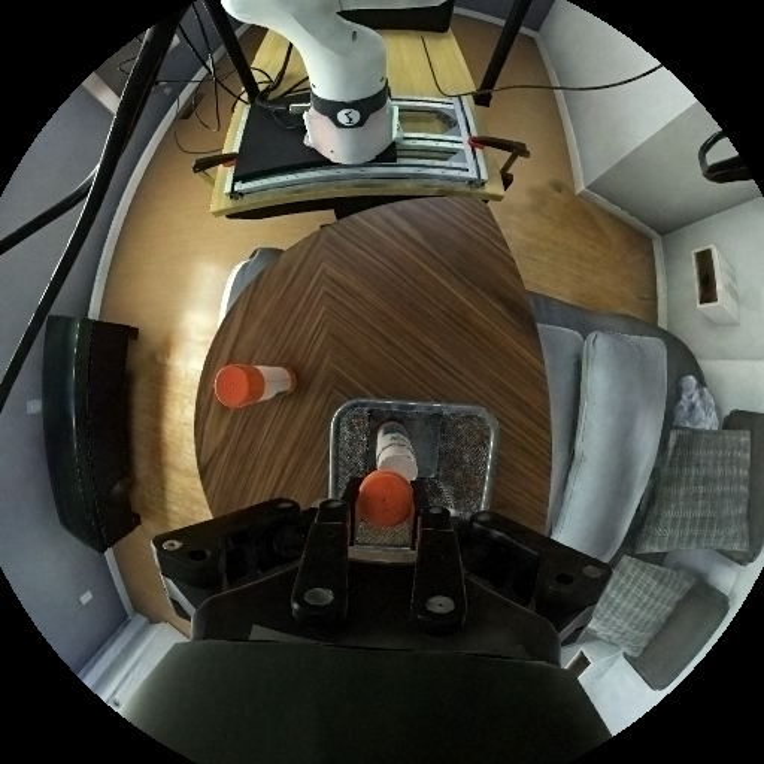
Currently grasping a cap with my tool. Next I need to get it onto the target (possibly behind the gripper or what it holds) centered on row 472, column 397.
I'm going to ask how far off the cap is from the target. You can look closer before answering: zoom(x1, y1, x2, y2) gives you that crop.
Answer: zoom(320, 410, 470, 560)
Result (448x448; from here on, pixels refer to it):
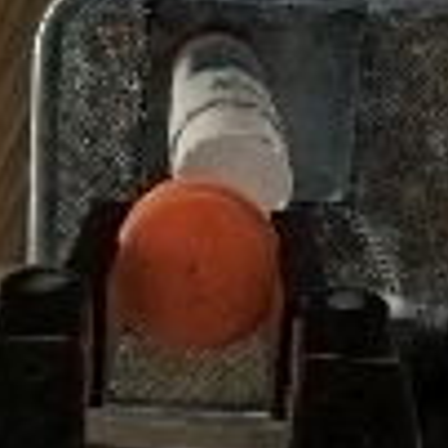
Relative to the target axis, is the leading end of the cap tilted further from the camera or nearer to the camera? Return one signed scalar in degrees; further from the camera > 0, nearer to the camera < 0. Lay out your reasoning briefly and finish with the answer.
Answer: Leading end at [195, 251]
20 mm back along its center line: [196, 267]
If it were straight, that would be at [197, 300]
The difference has a component of 31.2 px nearer to the camera
At about 5.46 px/mm, that's 31.2 / 5.46 = 5.7 mm
Its tail end leans asin(5.7 / 20) = 17° that way, so its leading end points further from the camera
Answer: 17
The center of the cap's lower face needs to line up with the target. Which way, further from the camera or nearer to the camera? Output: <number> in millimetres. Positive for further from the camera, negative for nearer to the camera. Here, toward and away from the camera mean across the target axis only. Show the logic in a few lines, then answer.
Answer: Leading end at [195, 251], target at [233, 185]
Gap along the axis ≈ 20.0 mm
Pushed straight on, it lands at [194, 211]
Its miss has a component of 21.1 px further from the camera
Scale that way ≈ 4.54 px/mm
Offset = 21.1 / 4.54 = 4.6 mm
Answer: -4.6
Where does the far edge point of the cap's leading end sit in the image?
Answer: [204, 323]
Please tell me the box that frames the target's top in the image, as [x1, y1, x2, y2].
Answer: [175, 129, 292, 238]
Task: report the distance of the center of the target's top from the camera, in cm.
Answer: 18.0 cm
